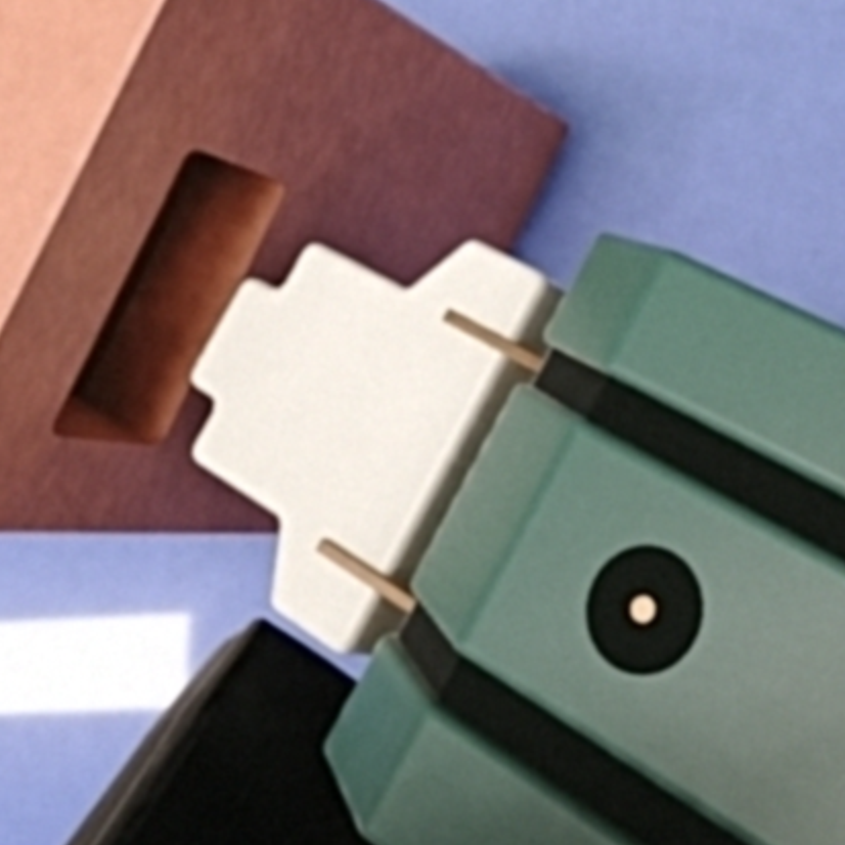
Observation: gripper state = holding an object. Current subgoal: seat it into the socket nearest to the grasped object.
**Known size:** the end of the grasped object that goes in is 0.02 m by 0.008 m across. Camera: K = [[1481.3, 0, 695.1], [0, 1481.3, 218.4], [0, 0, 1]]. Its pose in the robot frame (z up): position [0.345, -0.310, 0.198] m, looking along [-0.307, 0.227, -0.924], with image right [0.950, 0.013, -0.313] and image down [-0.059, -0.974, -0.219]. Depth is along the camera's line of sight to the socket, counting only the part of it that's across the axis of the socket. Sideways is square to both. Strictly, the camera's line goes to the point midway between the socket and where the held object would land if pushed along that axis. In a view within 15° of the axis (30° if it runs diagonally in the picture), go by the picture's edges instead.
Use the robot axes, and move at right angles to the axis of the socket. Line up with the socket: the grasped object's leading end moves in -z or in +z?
+z
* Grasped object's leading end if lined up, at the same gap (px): (226, 332)
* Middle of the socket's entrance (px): (174, 303)
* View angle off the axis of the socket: 52 degrees
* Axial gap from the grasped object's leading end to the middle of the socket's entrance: 6.1 mm
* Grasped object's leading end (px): (243, 337)

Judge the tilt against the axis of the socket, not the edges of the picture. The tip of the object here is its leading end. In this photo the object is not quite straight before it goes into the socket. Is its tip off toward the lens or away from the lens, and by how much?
Away from the lens, 5°

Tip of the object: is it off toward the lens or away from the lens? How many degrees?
Away from the lens, 5°

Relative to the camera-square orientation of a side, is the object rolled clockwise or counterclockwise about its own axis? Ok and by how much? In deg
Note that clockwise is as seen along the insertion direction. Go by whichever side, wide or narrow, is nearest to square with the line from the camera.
6 degrees counterclockwise
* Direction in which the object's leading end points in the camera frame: [-0.82, -0.36, 0.45]
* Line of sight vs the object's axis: 50 degrees

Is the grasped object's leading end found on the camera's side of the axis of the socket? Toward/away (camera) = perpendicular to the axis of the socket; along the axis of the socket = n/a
No
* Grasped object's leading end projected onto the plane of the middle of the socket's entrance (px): (192, 308)

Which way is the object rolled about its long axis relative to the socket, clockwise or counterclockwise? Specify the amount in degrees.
5 degrees clockwise

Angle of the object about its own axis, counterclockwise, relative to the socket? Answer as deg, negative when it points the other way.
-5
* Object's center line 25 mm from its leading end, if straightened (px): (475, 467)

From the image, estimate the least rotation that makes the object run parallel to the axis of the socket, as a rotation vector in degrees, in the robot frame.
[2, 4, 0]
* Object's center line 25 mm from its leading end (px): (461, 466)

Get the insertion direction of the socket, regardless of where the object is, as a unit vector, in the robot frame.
[-0.90, 0.44, 0.00]
